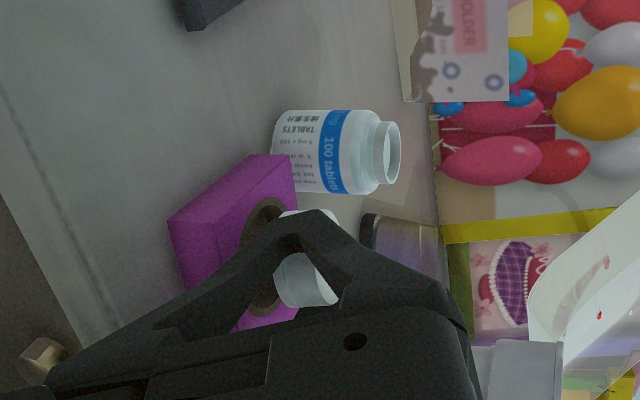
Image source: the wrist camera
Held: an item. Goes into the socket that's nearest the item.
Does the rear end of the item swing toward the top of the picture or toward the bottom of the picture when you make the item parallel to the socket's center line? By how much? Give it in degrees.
8° down

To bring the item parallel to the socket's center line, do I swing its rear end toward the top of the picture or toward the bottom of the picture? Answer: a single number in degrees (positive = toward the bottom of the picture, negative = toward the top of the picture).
8

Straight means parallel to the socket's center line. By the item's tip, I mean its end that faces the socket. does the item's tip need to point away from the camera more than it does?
yes

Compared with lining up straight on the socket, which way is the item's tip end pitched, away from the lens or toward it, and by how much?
Toward the lens, 2°

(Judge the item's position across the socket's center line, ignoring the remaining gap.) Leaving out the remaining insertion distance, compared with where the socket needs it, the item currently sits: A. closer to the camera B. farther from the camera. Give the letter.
A

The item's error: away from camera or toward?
Toward the camera.

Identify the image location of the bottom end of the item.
(291, 259)

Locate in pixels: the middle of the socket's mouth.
(268, 256)

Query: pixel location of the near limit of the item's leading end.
(270, 256)

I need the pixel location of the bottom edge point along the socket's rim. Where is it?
(263, 308)

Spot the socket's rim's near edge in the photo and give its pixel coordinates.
(242, 254)

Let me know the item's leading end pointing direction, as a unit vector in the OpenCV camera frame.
[-0.94, 0.09, 0.34]

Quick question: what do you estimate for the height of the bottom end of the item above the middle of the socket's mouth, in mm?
8.6

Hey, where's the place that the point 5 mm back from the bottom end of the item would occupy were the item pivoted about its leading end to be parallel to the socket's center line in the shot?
(307, 260)

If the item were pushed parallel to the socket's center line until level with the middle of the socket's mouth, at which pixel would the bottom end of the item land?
(265, 256)
